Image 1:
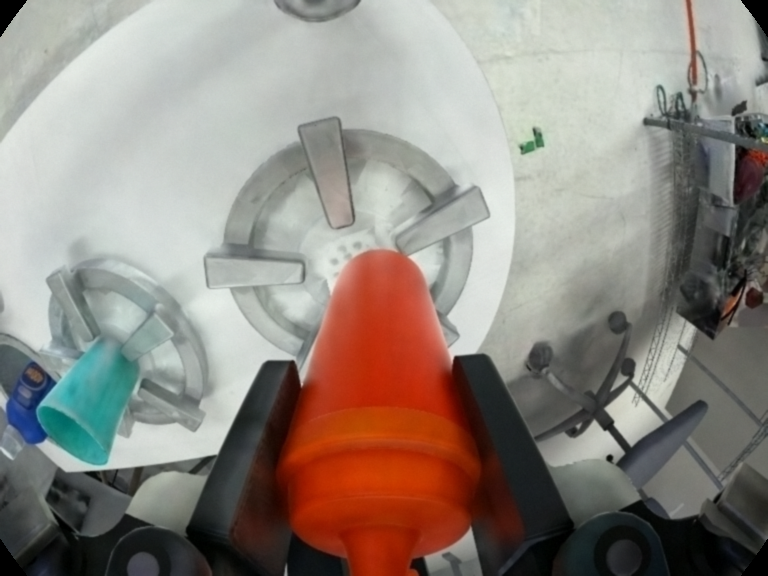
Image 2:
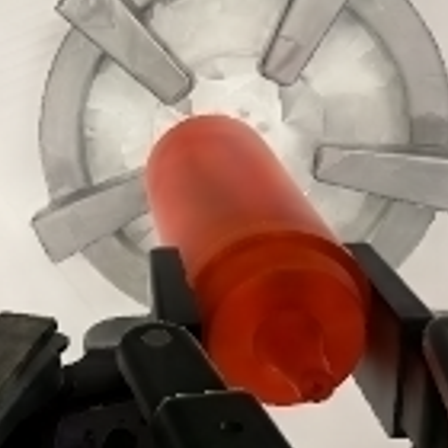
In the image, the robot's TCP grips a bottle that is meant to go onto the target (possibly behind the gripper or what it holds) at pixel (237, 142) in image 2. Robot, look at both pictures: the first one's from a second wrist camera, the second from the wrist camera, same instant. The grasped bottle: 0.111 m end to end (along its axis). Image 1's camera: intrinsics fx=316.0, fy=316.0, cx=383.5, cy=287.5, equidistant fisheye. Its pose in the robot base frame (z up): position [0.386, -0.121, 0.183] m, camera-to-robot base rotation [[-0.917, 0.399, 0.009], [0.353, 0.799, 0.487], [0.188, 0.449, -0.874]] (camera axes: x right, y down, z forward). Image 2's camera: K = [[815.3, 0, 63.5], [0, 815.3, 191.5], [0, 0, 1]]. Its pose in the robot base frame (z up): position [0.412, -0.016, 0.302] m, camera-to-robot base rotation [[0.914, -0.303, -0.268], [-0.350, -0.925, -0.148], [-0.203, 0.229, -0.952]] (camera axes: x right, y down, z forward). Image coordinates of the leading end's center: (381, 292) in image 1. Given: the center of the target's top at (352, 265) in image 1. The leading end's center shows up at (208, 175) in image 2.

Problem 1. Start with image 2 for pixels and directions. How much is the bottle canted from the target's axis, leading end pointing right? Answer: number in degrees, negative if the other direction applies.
-10.3
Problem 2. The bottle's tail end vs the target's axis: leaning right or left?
right
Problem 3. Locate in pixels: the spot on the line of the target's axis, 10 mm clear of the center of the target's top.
(237, 147)
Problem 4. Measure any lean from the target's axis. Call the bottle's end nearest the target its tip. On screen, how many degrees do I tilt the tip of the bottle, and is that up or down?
4.0°, down
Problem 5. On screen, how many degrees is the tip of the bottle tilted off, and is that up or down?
4.0°, up
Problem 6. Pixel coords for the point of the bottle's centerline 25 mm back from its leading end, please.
(222, 203)
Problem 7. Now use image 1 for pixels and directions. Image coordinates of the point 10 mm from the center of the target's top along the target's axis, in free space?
(354, 273)
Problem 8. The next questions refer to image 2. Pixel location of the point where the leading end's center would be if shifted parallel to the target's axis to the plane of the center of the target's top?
(212, 151)
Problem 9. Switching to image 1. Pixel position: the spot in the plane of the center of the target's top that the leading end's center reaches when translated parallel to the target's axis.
(367, 257)
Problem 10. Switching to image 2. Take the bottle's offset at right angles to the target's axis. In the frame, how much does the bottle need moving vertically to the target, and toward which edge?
3.3 mm, toward the top edge
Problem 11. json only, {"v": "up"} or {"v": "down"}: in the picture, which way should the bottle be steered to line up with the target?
{"v": "up"}
